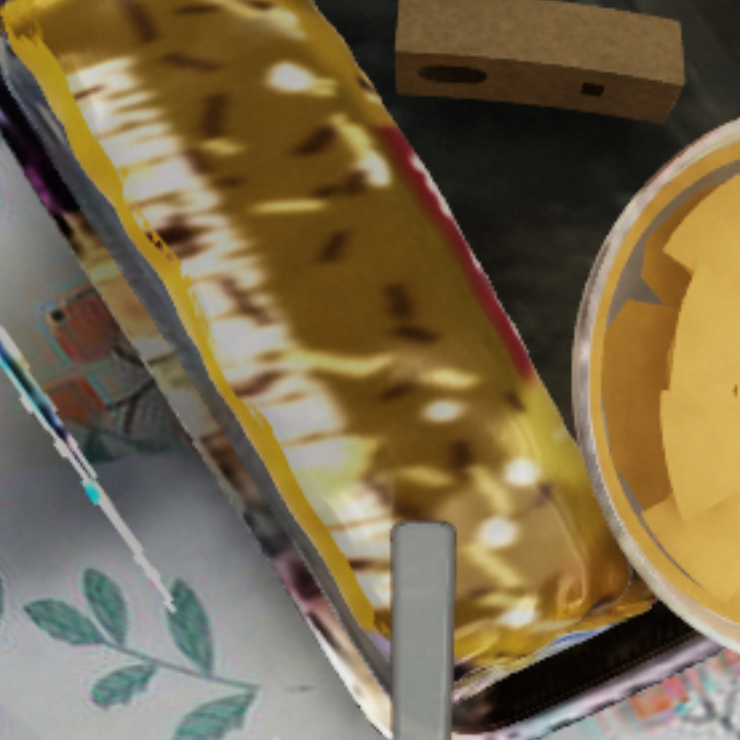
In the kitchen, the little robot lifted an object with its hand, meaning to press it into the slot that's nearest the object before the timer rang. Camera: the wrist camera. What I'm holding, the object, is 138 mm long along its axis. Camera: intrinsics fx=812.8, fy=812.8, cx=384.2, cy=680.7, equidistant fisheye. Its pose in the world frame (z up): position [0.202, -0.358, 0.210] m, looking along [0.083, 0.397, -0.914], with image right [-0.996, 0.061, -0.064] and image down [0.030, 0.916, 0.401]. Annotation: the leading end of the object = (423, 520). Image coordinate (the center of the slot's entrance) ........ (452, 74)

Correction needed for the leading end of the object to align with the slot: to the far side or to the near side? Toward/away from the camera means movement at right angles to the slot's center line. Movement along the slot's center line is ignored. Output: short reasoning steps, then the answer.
Leading end at (423, 520), slot at (452, 74)
Gap along the axis ≈ 100.6 mm
Pushed straight in, it lands at (453, 60)
Its miss has a component of 14.1 px to the near side
Scale that way ≈ 2.59 px/mm
Offset = 14.1 / 2.59 = 5.4 mm
So: far side

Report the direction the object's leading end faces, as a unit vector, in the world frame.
[-0.05, -0.95, -0.31]

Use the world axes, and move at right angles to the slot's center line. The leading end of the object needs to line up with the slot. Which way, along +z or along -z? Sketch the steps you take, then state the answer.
Move right ≈ 0.0 mm, along [-0.99, 0.12, 0.00]
Move to the far side ≈ 5.5 mm, along [0.04, 0.29, -0.95]
z: 0.0 × 0.0 + 5.5 × -0.95 = -5.2 mm
So: -z

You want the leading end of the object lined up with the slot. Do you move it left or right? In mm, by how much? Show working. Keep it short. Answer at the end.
Leading end at (423, 520), slot at (452, 74)
Gap along the axis ≈ 100.6 mm
Pushed straight in, it lands at (453, 60)
Its miss has a component of 0.0 px right
Scale that way ≈ 4.75 px/mm
Offset = 0.0 / 4.75 = 0.0 mm
So: 0.0 mm

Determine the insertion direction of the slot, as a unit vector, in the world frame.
[-0.11, -0.95, -0.30]

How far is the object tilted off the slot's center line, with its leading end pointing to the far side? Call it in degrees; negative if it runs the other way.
1

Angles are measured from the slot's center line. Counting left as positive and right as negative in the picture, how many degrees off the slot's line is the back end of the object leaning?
-4°

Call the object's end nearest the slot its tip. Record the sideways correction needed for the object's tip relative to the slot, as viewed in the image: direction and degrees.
Right, 4°

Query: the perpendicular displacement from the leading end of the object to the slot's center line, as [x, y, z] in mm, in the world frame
[0.2, 1.6, -5.2]

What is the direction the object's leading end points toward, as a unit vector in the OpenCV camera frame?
[0.01, -1.00, -0.10]

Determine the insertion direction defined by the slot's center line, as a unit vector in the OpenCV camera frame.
[0.07, -0.99, -0.11]

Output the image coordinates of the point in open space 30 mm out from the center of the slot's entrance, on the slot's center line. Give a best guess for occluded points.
(445, 187)

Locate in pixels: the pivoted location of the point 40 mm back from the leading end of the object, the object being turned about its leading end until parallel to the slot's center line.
(407, 737)

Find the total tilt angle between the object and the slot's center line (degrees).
4°
